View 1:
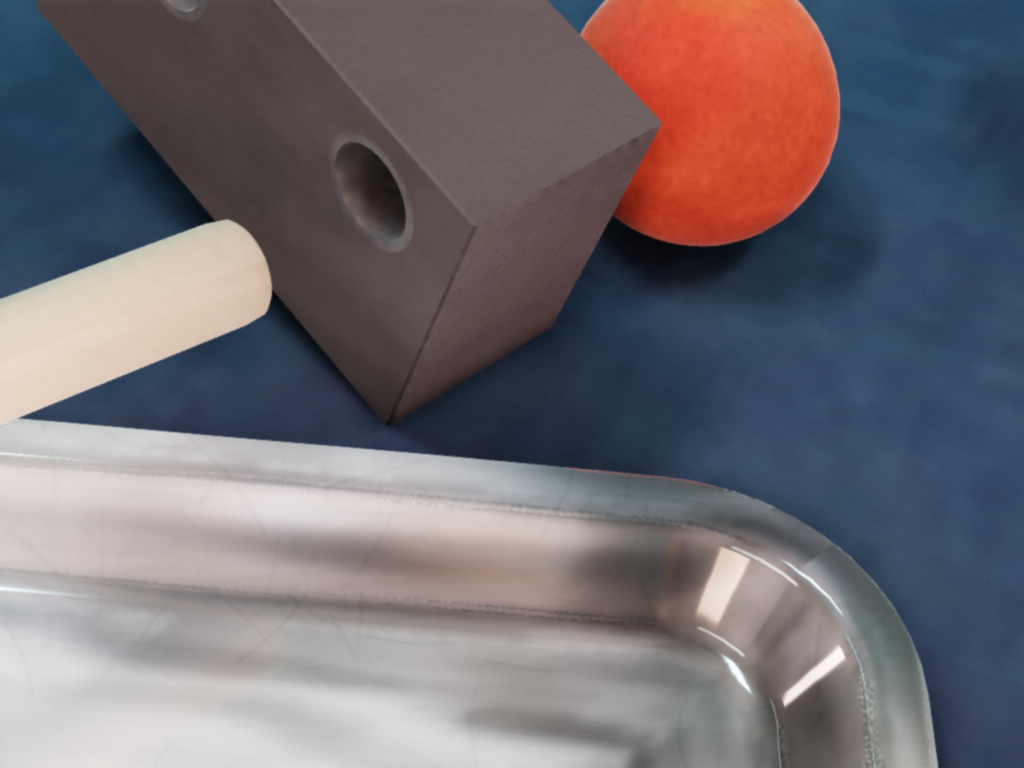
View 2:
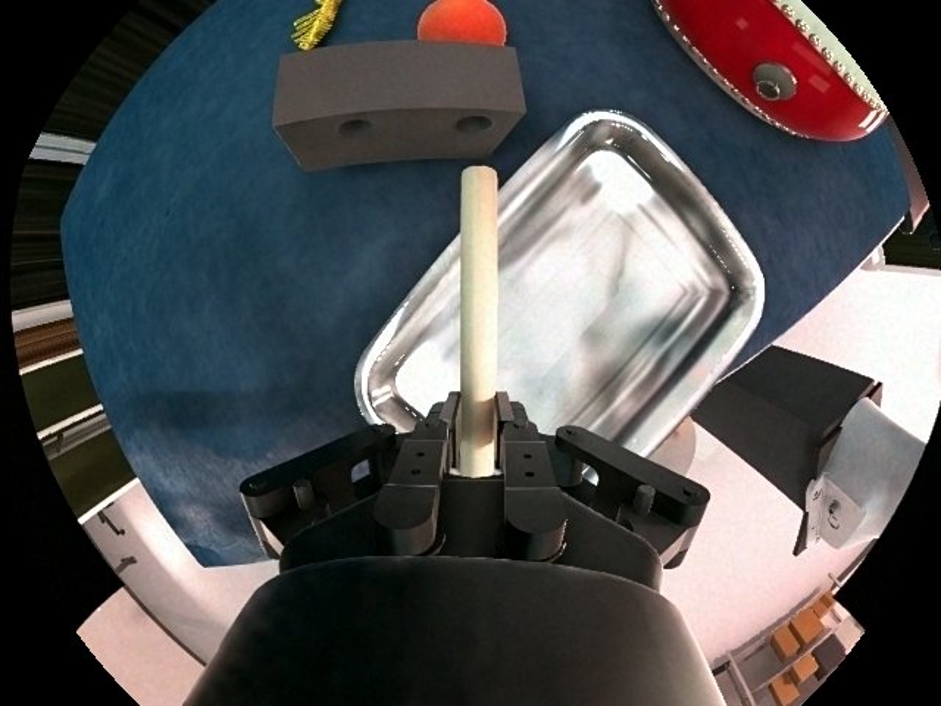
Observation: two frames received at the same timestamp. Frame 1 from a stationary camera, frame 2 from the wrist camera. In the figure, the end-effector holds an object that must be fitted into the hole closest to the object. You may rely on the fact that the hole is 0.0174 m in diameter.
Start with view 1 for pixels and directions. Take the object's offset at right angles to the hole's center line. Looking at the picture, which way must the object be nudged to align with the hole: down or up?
Up

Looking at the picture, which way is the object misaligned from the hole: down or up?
Down

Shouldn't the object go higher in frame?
Yes

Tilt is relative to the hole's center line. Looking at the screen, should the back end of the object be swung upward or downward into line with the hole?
downward

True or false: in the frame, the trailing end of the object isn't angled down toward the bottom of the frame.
True

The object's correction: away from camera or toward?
Toward the camera.

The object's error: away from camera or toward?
Away from the camera.

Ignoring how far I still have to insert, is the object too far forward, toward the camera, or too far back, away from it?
It's too far back.
